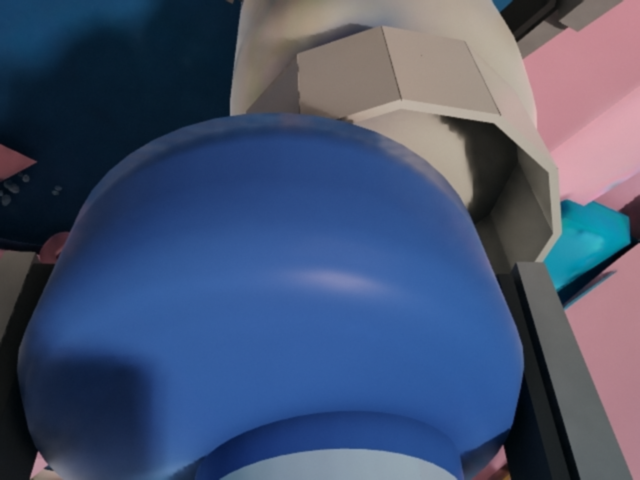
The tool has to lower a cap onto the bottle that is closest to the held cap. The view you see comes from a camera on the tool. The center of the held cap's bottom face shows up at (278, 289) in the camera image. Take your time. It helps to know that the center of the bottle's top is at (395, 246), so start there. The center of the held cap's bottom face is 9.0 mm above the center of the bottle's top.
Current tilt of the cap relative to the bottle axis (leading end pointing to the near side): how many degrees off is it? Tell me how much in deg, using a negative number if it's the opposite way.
-2.4
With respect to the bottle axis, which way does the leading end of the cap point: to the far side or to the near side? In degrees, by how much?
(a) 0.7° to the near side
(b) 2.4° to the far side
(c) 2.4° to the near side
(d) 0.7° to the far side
b
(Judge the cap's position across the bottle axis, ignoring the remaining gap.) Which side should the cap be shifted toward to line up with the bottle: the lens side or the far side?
the far side
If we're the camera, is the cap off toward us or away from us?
toward us
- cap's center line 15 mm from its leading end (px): (278, 372)
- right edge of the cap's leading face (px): (478, 269)
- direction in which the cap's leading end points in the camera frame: [-0.05, -0.67, 0.74]
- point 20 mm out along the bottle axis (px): (415, 347)
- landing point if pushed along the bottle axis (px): (278, 247)
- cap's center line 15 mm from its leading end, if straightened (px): (278, 375)
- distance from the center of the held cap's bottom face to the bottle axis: 19.1 mm
